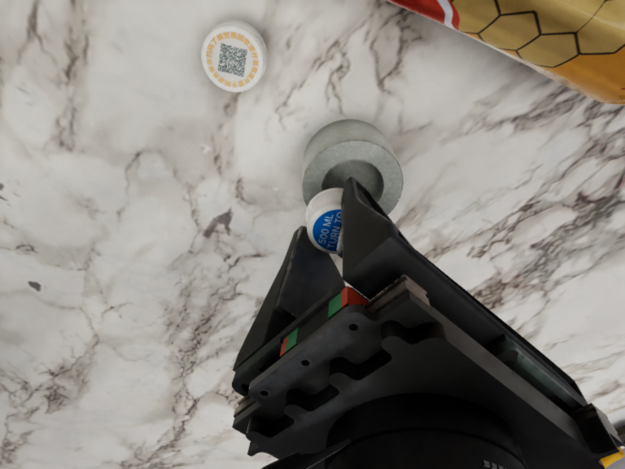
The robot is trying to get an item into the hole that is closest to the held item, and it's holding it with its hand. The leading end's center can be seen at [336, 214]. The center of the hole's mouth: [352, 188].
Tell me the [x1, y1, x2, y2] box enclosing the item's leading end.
[305, 187, 366, 238]
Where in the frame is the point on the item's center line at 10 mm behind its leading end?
[337, 225]
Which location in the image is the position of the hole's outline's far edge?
[356, 214]
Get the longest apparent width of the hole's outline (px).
63 px
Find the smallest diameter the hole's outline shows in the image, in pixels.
55 px
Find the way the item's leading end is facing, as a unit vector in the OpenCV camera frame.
[-0.01, -0.58, 0.81]
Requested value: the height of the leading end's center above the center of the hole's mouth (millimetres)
9.3 mm
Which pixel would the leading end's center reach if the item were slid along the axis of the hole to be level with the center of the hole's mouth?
[335, 205]
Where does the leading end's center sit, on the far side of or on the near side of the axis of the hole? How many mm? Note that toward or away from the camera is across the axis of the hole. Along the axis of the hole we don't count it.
Far side, 8.1 mm
